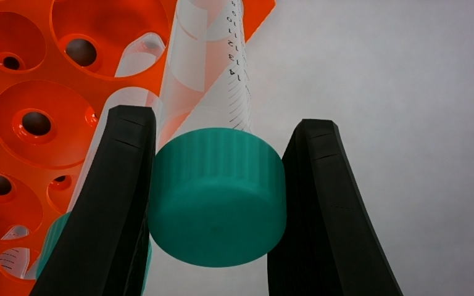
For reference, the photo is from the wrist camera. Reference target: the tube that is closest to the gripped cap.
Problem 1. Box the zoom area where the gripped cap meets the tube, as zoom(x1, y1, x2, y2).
zoom(100, 50, 310, 260)
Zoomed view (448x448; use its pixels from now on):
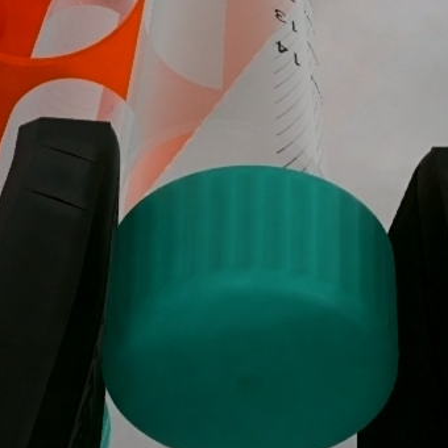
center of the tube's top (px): [221, 216]
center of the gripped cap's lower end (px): [251, 270]
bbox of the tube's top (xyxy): [107, 119, 332, 303]
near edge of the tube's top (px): [221, 117]
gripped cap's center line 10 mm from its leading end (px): [250, 376]
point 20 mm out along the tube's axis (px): [215, 402]
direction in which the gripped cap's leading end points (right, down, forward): [-0.02, -0.68, 0.73]
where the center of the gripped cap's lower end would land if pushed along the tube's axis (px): [251, 247]
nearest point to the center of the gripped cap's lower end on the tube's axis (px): [220, 239]
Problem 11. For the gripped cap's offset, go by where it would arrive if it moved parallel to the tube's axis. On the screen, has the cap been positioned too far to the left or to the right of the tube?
It has been positioned too far to the right.
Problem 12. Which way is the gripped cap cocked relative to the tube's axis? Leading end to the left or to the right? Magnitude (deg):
0°
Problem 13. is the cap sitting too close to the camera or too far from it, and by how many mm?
too far from the camera, 2.9 mm
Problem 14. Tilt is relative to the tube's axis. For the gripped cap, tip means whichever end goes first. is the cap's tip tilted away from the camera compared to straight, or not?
no
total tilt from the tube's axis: 8°
